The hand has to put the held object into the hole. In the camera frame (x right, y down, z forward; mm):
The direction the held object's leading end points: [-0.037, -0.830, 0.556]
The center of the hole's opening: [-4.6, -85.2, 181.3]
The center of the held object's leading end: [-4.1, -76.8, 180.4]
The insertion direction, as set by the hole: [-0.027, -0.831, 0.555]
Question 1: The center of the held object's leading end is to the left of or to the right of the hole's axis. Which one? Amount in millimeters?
0 mm
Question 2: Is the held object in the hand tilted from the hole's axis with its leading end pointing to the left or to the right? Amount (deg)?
left, 1°
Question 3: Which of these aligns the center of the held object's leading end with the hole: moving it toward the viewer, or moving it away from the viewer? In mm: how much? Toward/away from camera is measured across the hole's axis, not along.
toward, 4 mm
